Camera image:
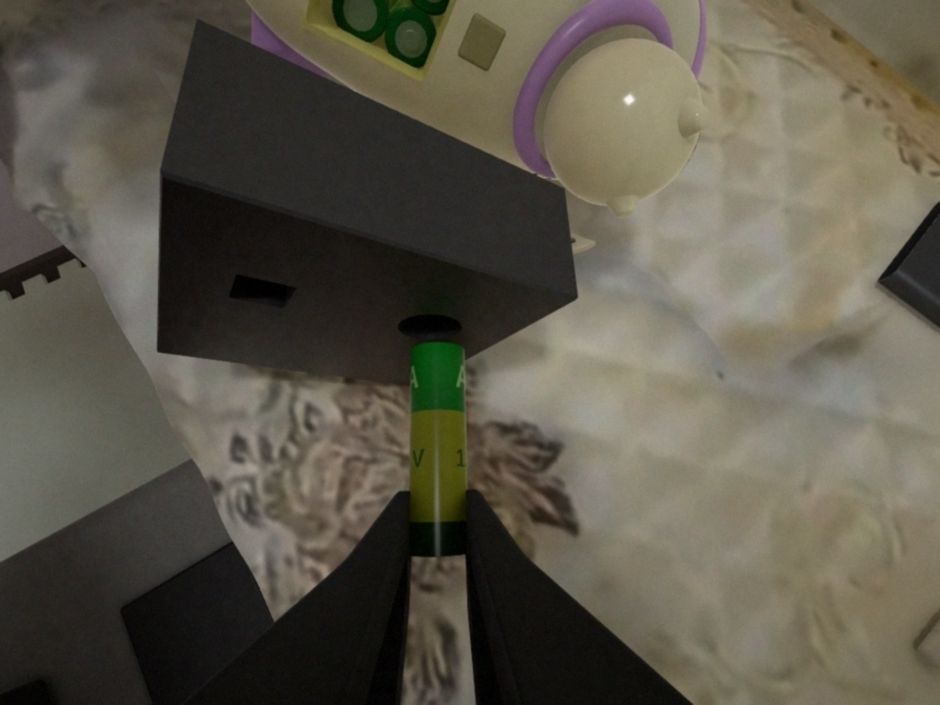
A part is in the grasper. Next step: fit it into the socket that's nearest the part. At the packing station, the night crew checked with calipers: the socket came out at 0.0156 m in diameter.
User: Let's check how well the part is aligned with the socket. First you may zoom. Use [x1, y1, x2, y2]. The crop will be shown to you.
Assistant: [320, 250, 640, 570]
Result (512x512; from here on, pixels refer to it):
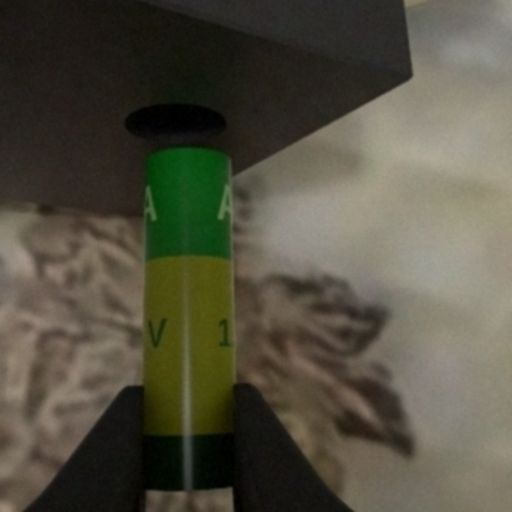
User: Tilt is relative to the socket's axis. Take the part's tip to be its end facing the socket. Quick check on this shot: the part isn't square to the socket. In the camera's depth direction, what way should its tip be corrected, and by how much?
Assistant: Away from the camera, 2°
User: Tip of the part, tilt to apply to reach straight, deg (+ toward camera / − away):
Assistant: -2°
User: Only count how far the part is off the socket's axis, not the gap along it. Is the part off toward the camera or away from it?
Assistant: away
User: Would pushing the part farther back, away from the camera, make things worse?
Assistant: Yes
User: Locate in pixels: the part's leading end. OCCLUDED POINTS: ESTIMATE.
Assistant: (188, 153)
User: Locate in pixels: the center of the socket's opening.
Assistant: (175, 124)
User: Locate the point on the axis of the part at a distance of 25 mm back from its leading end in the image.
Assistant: (188, 307)
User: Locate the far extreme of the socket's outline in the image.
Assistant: (176, 143)
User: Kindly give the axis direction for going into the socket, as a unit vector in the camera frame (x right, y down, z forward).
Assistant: [-0.03, -0.94, 0.34]
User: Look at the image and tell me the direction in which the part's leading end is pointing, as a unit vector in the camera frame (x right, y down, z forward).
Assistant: [-0.02, -0.95, 0.31]
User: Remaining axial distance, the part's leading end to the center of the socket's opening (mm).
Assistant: 1.7 mm
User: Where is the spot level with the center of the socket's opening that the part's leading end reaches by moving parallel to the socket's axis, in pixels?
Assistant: (188, 144)
